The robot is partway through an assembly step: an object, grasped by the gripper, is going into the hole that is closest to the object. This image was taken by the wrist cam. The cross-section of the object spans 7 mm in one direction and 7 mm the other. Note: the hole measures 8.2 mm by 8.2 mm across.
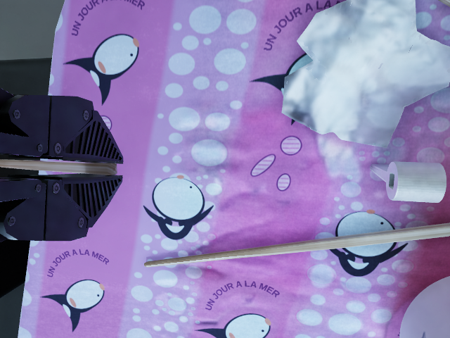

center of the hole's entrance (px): [391, 180]
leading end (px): [114, 169]
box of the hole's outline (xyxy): [388, 171, 394, 189]
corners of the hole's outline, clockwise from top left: [390, 171], [394, 174], [393, 189], [388, 186]
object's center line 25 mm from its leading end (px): [89, 167]
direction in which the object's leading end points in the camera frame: [0.83, 0.03, -0.55]
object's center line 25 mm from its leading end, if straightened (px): [76, 167]
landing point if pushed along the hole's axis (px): [397, 182]

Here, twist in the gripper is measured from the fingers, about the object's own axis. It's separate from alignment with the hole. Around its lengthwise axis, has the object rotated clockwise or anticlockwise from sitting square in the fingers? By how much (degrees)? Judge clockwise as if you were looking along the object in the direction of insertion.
Hard to tell from this view: probably between 13 degrees clockwise and 27 degrees anticlockwise. I'd look again from closer, or from another side.

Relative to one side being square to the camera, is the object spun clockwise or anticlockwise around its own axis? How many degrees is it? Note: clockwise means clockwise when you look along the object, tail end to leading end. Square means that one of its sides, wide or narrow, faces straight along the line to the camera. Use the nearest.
Can't tell exactly from this view: probably between 27 degrees clockwise and 13 degrees anticlockwise. I'd look again from closer, or from another side.

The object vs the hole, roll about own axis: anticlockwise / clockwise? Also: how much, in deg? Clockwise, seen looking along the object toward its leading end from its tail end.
Unclear from this view: somewhere between 24 degrees clockwise and 15 degrees anticlockwise. A closer look or another angle would help.

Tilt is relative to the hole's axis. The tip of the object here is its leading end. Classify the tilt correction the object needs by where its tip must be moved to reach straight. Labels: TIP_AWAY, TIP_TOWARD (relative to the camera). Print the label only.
TIP_AWAY

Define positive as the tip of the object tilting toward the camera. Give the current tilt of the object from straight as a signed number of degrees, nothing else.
23

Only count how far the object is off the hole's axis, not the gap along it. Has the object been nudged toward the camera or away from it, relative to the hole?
Toward it

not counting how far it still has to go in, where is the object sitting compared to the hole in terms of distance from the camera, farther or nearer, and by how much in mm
nearer, 9.1 mm
